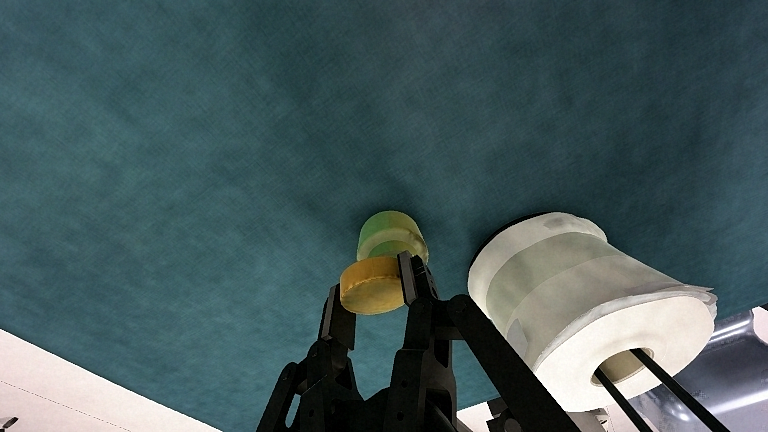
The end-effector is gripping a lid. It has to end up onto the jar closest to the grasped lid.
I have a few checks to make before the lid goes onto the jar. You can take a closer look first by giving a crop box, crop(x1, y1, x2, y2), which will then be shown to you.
crop(280, 190, 440, 350)
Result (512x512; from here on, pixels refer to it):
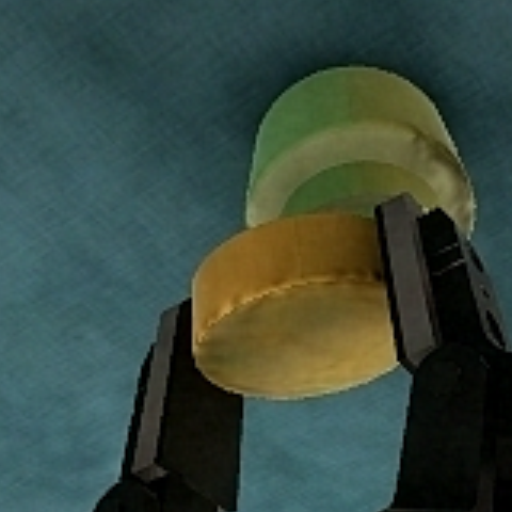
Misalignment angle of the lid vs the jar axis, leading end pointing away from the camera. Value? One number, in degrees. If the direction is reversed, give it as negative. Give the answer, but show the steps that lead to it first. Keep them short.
Leading end at (305, 280)
10 mm back along its center line: (311, 323)
If it were straight, that would be at (305, 314)
The difference has a component of 11.3 px farther from the camera
At about 3.75 px/mm, that's 11.3 / 3.75 = 3.0 mm
Its back end leans asin(3.0 / 10) = 17° that way, so its leading end points closer to the camera
Answer: -17
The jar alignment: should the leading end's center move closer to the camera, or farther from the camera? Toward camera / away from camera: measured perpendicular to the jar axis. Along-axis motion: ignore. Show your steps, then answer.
Leading end at (305, 280), jar at (367, 268)
Gap along the axis ≈ 11.4 mm
Pushed straight on, it lands at (304, 245)
Its miss has a component of 28.8 px closer to the camera
Scale that way ≈ 3.46 px/mm
Offset = 28.8 / 3.46 = 8.3 mm
Answer: farther
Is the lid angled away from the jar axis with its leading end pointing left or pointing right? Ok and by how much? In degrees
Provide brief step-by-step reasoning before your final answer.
Leading end at (305, 280)
10 mm back along its center line: (311, 323)
If it were straight, that would be at (305, 314)
The difference has a component of 4.9 px right
At about 5.0 px/mm, that's 4.9 / 5.0 = 1.0 mm
Its back end leans asin(1.0 / 10) = 6° that way, so its leading end points left
Answer: 6° left
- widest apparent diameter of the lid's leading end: 225 px
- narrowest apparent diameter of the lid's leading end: 119 px
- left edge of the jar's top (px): (275, 276)
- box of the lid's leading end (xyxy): [191, 211, 412, 336]
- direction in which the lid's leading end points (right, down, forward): [-0.16, -0.68, 0.71]
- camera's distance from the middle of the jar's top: 17.5 cm
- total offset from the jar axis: 16.1 mm
